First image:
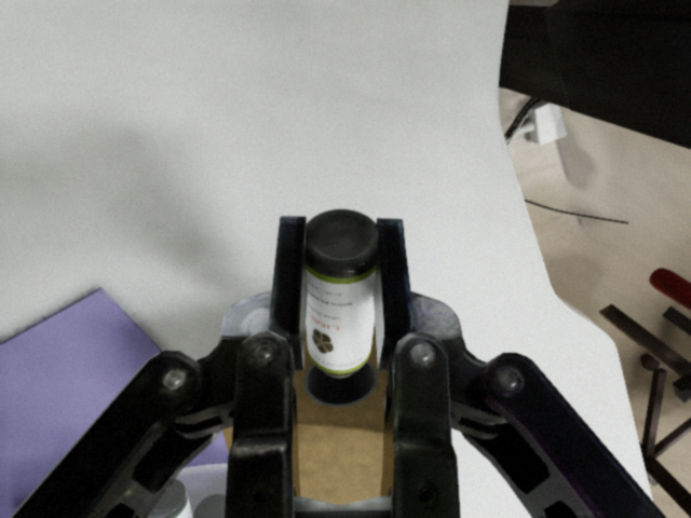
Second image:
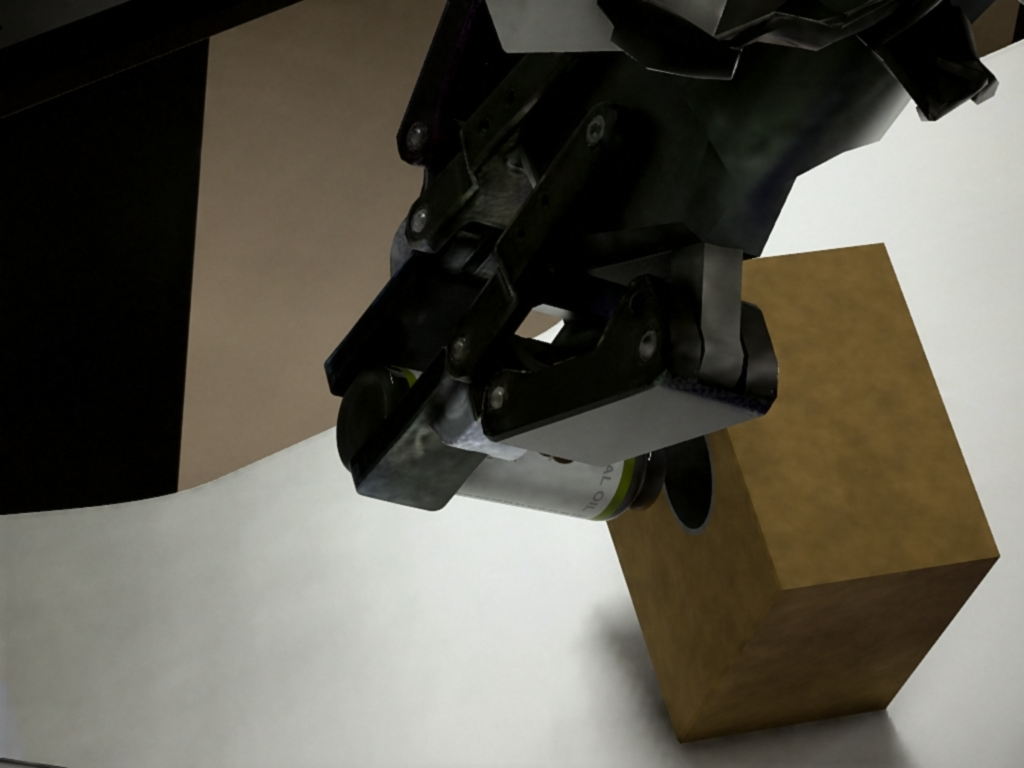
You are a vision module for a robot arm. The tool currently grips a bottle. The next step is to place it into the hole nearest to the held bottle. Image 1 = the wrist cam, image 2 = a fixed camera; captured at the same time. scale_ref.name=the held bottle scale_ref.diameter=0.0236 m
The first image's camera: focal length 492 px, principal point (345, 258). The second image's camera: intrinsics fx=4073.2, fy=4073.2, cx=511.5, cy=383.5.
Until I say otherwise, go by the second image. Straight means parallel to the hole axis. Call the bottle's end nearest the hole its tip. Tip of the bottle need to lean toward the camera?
Yes

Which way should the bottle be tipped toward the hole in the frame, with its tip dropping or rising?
rising

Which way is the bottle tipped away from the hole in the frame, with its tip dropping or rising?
dropping
